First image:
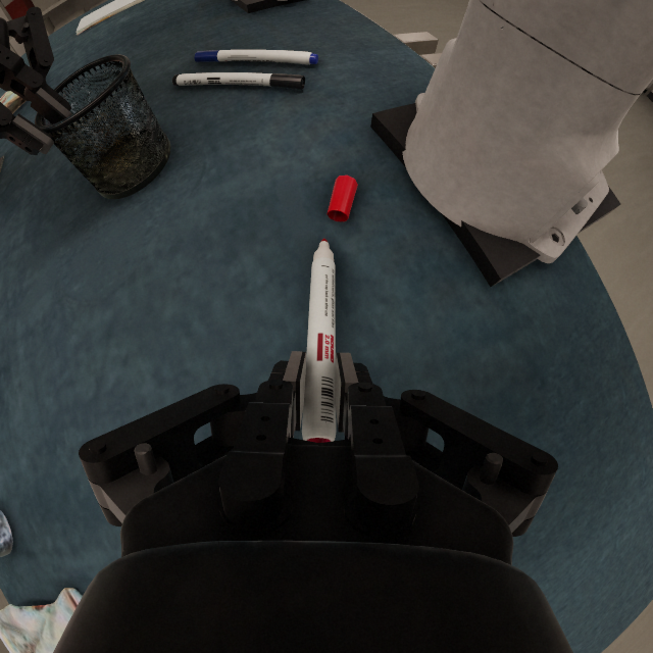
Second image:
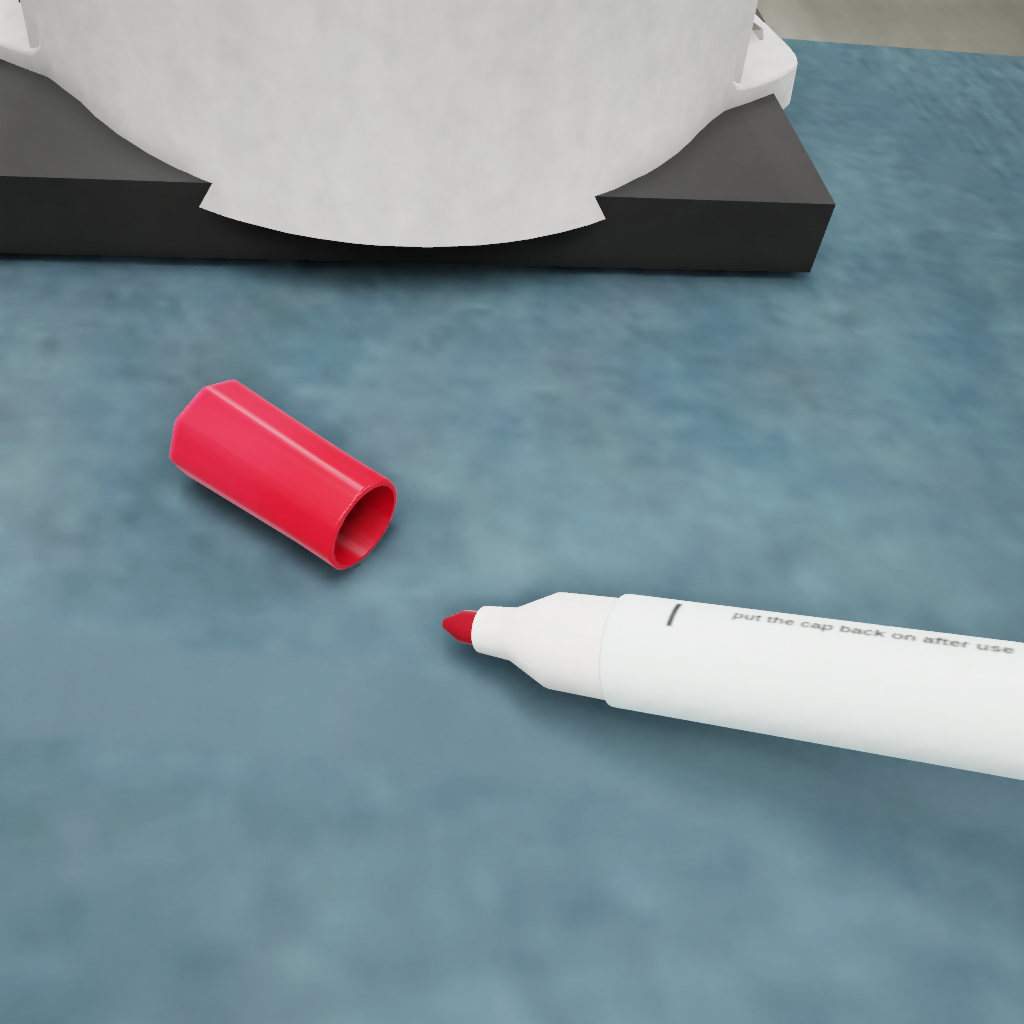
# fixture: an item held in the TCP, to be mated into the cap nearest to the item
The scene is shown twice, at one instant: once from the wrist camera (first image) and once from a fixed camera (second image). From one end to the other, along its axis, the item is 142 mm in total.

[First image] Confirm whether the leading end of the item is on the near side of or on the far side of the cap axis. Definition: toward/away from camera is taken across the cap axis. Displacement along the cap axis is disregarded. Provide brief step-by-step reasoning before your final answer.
The first image: leading end at (324, 239), cap at (337, 216)
The second image: leading end at (445, 623), cap at (364, 525)
Let g be the gap along the axis, d the offset away from the first image's camera, and s the offset to the right in the first image
s ≈ -4.8 mm
In the first image it looks 17.5 mm out along the axis: 0.85 g + 0.53 d + 0.01 s = 17.5
In the second image it looks 5.5 mm across the axis (down is positive): 0.64 d - 0.77 s = 5.5
Solving: g = 18.9 mm, d = 2.8 mm
Answer: far side
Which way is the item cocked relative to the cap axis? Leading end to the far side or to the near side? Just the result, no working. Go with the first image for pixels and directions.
far side
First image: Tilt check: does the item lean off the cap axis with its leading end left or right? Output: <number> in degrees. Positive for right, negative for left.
-9
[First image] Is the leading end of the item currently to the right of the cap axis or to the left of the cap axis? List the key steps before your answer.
Leading end at (324, 239), cap at (337, 216)
Gap along the axis ≈ 19.0 mm
Pushed straight in, it lands at (330, 216)
Its miss has a component of 6.8 px left
Scale that way ≈ 1.43 px/mm
Offset = 6.8 / 1.43 = 4.8 mm
Answer: left
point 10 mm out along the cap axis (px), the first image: (334, 227)
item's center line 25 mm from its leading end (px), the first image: (323, 264)
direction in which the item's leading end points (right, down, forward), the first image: [0.01, -0.82, 0.58]
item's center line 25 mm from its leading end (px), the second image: (612, 648)
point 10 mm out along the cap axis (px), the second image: (418, 559)
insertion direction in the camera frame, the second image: [-0.81, -0.48, 0.32]
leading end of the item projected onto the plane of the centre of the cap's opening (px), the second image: (342, 556)
